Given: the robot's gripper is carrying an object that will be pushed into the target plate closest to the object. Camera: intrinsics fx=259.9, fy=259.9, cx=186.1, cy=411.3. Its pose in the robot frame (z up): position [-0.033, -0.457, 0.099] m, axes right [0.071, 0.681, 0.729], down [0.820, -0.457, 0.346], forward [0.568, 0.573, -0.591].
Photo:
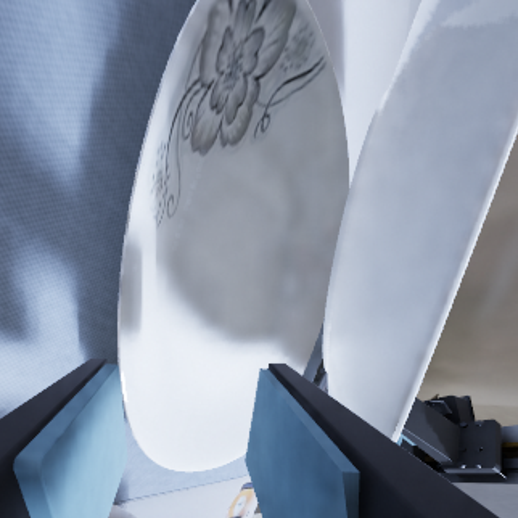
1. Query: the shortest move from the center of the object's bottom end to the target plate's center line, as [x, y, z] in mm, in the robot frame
[23.8, -17.9, 0.0]
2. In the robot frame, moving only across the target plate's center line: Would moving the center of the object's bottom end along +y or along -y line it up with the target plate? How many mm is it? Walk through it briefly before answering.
Move toward the bottom of the picture ≈ 26.8 mm, along [0.98, -0.19, 0.00]
Move to the far side ≈ -13.0 mm, along [0.19, 0.98, 0.00]
y: 26.8 × -0.19 + -13.0 × 0.98 = -17.8 mm
So: -y, 17.8 mm
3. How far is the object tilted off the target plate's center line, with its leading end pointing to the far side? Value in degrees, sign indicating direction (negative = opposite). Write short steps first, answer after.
If it were straight, the object would be seen about 77° from end-on
It's seen about 82° from end-on
Its rear end leans 82 - 77 = 5° to the far side, so its leading end points to the near side
So: -5
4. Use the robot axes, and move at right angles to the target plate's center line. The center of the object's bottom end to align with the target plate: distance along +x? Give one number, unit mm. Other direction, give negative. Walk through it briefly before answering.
Move toward the bottom of the picture ≈ 26.8 mm, along [0.98, -0.19, 0.00]
Move to the far side ≈ -13.0 mm, along [0.19, 0.98, 0.00]
x: 26.8 × 0.98 + -13.0 × 0.19 = 23.8 mm
So: 23.8
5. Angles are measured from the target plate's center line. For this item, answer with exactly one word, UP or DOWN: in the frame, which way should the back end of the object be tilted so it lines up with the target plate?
DOWN
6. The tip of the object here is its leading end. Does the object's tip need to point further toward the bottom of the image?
No
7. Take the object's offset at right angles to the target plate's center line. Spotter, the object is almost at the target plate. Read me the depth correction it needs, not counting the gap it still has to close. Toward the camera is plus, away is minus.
+13.0 mm
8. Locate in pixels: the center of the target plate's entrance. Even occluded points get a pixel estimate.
[271, 311]
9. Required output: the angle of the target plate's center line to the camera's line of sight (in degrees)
64°
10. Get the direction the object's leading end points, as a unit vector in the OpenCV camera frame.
[-0.78, -0.26, 0.57]
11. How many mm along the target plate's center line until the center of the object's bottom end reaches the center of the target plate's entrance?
36.3 mm
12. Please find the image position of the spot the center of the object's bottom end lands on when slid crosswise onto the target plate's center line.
[335, 319]
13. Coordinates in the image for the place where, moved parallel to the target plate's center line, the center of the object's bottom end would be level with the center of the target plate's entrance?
[290, 261]
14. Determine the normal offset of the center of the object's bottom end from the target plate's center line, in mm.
29.8 mm
